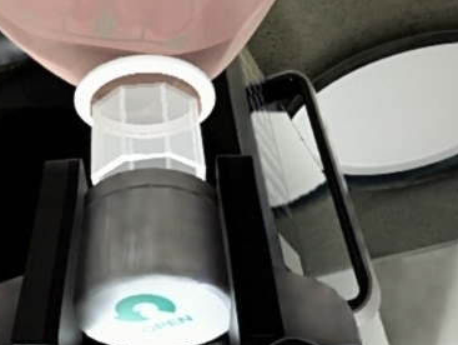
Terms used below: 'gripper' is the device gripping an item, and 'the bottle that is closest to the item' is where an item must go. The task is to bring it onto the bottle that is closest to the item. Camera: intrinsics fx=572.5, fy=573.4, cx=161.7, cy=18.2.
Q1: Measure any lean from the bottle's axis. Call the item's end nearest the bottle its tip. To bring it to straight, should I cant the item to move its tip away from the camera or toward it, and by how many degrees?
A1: Tip toward the camera, 10°
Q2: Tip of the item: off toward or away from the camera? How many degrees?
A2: Away, 10°
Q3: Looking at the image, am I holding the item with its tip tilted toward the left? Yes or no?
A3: No
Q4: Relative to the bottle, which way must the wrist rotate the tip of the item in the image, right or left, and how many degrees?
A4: Left, 3 degrees
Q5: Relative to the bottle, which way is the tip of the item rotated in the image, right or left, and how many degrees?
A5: Right, 3 degrees
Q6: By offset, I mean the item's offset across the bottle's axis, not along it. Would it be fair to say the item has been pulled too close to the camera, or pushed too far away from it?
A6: pushed
